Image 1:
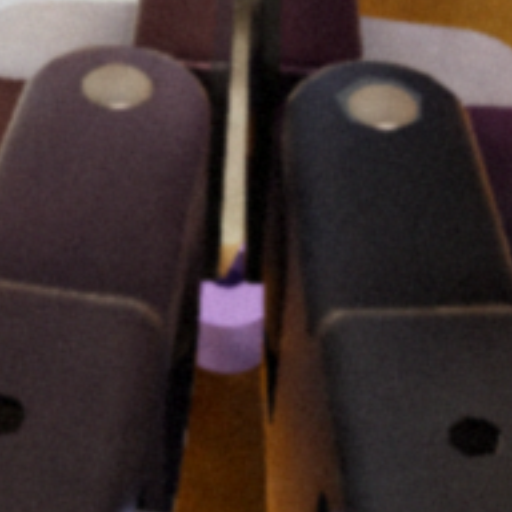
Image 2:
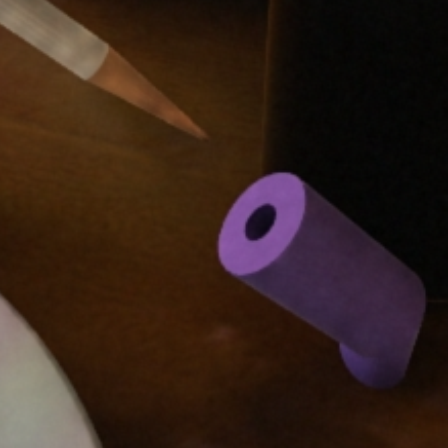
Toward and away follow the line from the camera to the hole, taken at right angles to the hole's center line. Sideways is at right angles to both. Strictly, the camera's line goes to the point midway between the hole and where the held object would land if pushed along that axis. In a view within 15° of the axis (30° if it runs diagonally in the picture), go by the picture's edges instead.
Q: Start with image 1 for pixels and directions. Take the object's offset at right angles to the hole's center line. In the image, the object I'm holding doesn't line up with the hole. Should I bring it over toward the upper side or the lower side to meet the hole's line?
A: upper

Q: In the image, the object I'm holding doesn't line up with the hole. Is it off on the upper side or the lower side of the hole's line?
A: lower

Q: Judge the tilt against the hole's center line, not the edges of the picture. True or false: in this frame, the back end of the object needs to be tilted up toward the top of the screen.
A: False

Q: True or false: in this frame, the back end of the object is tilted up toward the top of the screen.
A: True
